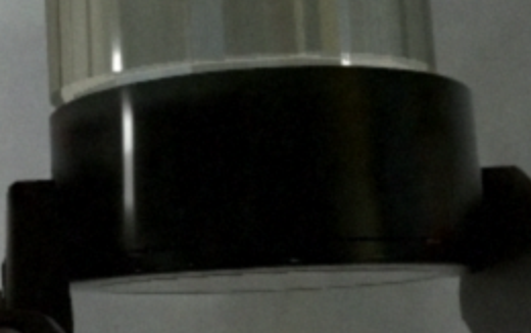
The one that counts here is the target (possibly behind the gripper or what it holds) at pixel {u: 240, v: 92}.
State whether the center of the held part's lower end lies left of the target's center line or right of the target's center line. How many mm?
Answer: Right, 1.9 mm
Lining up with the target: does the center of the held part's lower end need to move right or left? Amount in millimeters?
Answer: Left, 1.9 mm
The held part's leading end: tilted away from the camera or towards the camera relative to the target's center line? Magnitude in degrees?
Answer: Away, 2 degrees
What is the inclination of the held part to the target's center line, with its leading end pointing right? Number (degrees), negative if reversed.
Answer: 0
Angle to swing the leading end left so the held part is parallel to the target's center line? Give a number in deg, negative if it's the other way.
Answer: 0
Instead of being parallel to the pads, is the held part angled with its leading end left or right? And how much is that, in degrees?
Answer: 0 degrees
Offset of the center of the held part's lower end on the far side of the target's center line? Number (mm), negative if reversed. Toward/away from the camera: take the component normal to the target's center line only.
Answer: -2.2
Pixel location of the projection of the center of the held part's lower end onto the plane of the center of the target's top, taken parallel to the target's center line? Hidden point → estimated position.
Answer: (254,88)
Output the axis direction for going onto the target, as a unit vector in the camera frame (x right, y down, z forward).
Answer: [-0.05, -0.98, 0.18]
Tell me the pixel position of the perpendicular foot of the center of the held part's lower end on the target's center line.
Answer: (241,114)
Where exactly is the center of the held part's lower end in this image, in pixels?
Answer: (256,111)
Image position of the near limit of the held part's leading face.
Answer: (254,66)
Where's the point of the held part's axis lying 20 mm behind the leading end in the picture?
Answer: (266,265)
